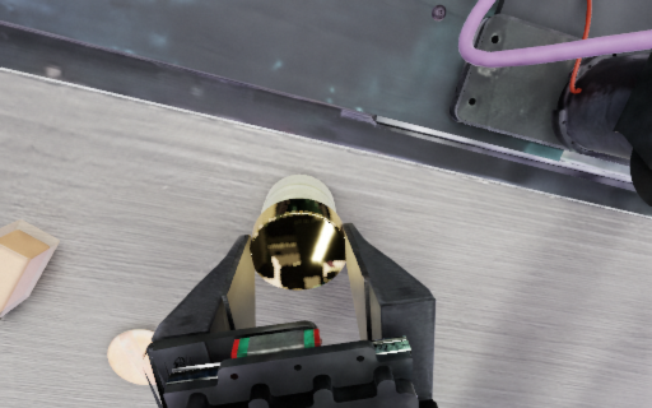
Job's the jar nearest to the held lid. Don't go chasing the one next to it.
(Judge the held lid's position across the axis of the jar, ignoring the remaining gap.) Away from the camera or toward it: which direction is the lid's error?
Toward the camera.

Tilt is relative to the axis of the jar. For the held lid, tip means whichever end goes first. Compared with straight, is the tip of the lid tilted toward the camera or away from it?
The tip is tilted 11° toward the camera.

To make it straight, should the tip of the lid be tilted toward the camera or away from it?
The tip should be tilted 11° away from the camera.
